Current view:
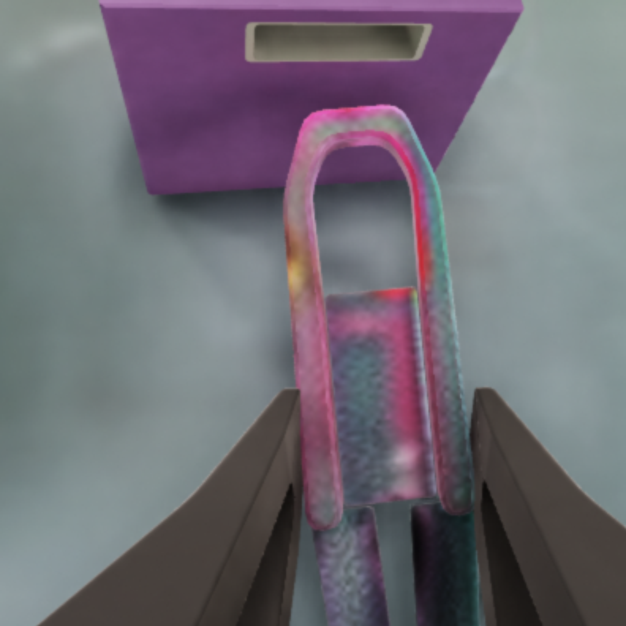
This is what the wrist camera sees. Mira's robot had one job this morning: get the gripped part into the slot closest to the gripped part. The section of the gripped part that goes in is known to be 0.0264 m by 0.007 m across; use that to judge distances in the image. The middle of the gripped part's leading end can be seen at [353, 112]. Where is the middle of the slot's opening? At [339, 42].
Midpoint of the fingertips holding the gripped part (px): [387, 415]
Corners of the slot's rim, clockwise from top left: [254, 24], [426, 25], [413, 59], [253, 60]
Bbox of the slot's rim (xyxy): [253, 24, 426, 60]
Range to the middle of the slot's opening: 11.7 cm
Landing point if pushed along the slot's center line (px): [344, 64]
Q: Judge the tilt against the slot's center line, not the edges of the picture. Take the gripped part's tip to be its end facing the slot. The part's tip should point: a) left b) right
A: a
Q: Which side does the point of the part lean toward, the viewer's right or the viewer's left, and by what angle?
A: The viewer's right, 6°
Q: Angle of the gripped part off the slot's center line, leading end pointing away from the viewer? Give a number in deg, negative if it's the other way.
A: -16
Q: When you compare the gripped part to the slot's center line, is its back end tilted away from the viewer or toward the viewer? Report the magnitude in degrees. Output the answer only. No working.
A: Away, 16°
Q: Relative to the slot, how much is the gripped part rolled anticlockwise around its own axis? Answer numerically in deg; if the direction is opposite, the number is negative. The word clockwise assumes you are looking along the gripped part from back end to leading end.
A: +13
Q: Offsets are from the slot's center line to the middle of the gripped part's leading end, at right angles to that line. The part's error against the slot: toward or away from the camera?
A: Away
